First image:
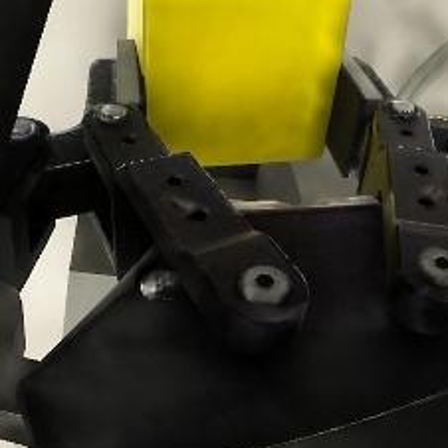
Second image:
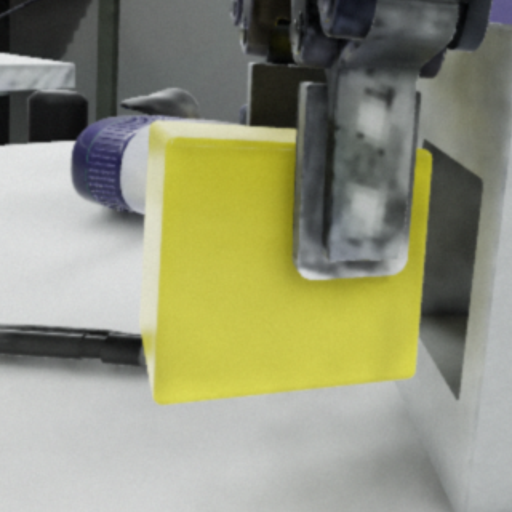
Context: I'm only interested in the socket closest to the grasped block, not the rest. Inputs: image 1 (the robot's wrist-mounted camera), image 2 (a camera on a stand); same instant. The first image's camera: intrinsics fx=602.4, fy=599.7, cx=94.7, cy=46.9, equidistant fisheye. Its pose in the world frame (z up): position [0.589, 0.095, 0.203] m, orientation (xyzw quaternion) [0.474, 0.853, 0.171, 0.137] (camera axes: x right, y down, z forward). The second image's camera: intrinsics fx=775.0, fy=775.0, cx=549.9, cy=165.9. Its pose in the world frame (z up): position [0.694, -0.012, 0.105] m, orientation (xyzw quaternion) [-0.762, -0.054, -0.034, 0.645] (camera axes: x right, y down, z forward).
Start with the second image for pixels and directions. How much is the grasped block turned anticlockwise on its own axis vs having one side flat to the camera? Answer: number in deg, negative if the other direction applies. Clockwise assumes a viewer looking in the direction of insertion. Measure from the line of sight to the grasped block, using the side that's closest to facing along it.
-12

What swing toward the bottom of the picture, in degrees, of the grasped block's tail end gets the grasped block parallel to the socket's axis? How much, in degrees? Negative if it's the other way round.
-1

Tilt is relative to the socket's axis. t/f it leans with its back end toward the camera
true

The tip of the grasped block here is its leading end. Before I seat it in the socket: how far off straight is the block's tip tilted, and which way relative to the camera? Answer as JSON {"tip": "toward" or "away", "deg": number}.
{"tip": "away", "deg": 7}

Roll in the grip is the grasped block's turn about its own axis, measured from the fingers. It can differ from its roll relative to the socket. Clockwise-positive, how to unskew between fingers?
+3°

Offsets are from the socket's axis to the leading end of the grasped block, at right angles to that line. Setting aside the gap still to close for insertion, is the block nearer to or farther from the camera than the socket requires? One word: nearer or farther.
nearer

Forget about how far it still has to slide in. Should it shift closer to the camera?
No

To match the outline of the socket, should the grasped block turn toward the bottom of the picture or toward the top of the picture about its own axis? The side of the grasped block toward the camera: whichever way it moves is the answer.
down

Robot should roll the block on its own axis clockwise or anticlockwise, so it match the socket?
clockwise

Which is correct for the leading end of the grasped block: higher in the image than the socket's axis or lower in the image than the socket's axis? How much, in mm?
higher, 3.3 mm
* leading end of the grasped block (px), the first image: [217, 117]
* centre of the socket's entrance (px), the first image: [208, 146]
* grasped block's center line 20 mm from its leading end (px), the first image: [223, 57]
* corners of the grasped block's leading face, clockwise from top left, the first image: [127, 80], [274, 75], [323, 161], [140, 172]
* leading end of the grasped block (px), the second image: [387, 243]
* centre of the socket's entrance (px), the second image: [439, 257]
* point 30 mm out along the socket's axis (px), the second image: [311, 258]
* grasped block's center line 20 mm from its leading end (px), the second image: [301, 244]
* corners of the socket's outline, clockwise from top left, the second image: [423, 137], [483, 180], [458, 403], [406, 315]
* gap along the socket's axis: 12.9 mm
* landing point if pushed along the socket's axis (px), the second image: [440, 243]
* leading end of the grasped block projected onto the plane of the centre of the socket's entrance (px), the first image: [209, 153]
